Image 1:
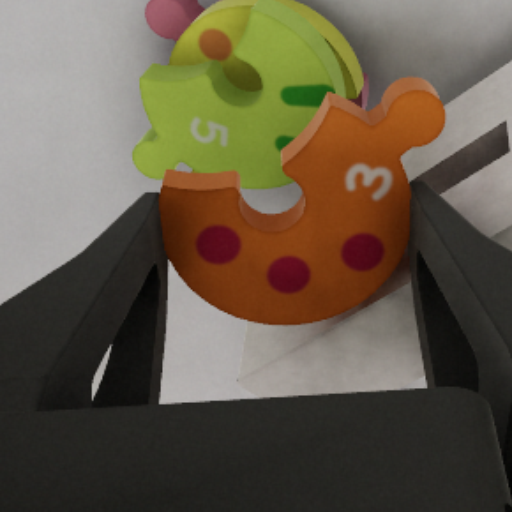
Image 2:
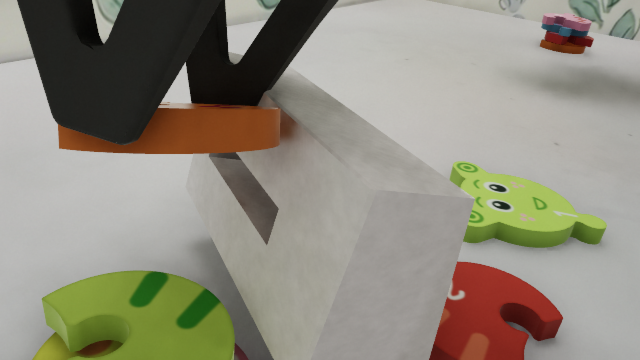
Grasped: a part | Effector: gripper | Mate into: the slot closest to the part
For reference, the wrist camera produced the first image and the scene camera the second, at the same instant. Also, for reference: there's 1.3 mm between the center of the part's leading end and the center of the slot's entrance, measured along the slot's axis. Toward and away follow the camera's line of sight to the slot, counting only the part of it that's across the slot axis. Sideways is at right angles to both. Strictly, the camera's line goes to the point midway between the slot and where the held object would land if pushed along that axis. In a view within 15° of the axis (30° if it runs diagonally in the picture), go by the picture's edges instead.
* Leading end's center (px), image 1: (360, 292)
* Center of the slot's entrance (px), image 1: (414, 193)
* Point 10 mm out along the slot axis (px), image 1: (384, 167)
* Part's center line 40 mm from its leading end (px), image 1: (236, 152)
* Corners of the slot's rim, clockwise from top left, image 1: (333, 229), (506, 119), (509, 151), (330, 261)
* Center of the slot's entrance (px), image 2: (238, 178)
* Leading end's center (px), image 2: (274, 124)
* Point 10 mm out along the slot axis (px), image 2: (203, 175)
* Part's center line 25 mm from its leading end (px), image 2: (164, 123)
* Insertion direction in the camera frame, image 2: [0.84, 0.08, 0.53]
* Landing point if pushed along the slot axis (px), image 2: (279, 125)
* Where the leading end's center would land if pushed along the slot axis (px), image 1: (364, 295)
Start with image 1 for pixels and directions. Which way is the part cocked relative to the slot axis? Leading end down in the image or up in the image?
Down
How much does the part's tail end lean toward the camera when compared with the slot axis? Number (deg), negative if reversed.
-5
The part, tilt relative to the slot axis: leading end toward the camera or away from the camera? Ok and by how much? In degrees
Toward, 5 degrees
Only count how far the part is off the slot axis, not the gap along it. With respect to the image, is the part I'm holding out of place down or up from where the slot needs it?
down
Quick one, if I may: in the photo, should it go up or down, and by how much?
Up, 24 mm
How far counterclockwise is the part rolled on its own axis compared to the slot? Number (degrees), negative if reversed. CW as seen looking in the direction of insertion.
18
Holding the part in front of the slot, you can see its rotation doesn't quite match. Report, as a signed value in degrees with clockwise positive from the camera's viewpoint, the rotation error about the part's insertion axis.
-18 degrees
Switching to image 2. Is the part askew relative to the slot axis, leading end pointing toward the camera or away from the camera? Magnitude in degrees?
Toward, 9 degrees
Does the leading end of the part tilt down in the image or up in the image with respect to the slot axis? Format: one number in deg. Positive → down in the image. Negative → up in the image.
-7
